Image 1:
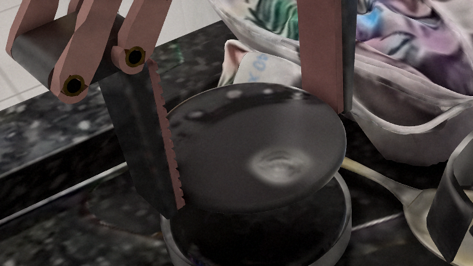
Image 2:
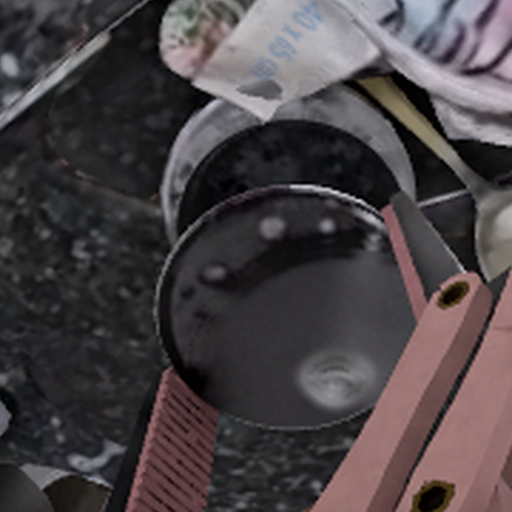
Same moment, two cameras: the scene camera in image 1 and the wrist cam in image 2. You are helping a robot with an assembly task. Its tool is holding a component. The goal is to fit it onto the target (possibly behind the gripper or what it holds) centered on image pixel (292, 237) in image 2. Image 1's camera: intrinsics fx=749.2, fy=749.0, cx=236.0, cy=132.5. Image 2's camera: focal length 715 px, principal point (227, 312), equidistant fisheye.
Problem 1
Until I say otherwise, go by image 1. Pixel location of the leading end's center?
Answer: (247, 146)
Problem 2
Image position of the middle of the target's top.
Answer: (256, 203)
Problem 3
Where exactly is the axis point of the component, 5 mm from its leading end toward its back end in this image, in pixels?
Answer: (246, 135)
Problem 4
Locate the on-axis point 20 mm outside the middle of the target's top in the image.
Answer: (251, 165)
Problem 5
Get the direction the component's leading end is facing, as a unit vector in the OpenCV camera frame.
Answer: [0.09, 0.78, 0.61]
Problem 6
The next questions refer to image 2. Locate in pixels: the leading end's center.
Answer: (292, 314)
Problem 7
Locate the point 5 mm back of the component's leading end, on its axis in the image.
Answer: (292, 323)
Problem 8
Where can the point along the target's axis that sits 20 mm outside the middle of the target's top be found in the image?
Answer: (292, 267)
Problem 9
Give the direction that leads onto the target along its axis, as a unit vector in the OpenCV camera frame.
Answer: [0.08, -0.50, 0.86]
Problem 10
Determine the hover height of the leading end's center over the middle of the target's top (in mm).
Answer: 34.4 mm
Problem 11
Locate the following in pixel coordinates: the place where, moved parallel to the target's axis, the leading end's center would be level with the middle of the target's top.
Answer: (292, 256)
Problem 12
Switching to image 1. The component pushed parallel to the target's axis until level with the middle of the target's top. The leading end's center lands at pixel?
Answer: (256, 214)
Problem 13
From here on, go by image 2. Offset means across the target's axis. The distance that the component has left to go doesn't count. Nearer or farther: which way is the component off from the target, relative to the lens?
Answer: Farther
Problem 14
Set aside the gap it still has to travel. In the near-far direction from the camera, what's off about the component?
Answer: It's too far from the camera.
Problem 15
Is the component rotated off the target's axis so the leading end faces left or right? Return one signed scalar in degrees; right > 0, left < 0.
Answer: -1
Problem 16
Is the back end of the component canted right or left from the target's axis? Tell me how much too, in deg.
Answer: right, 1°
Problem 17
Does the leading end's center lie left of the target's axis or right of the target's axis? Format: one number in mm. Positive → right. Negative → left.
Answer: -0.1
